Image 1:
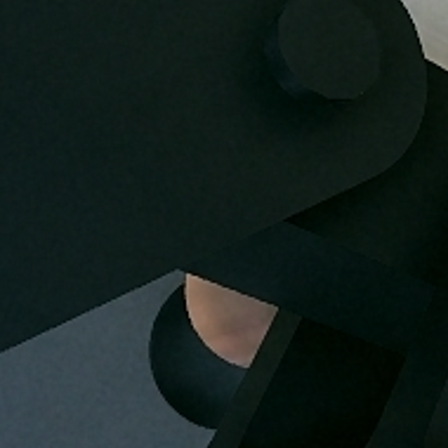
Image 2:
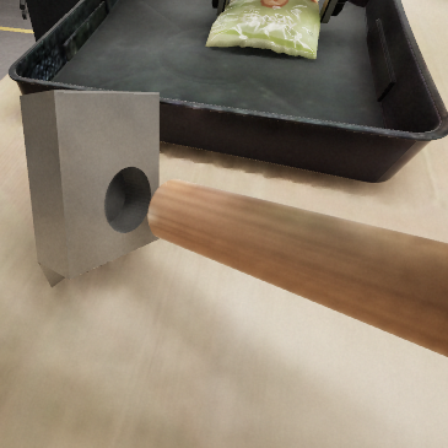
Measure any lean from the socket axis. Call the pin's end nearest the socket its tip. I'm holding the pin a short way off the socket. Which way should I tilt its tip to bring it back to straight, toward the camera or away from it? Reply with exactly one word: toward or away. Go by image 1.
away
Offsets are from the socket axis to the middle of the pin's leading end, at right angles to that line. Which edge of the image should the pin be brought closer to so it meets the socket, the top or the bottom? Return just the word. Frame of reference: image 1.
bottom
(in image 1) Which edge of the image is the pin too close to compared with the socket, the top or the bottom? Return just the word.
top
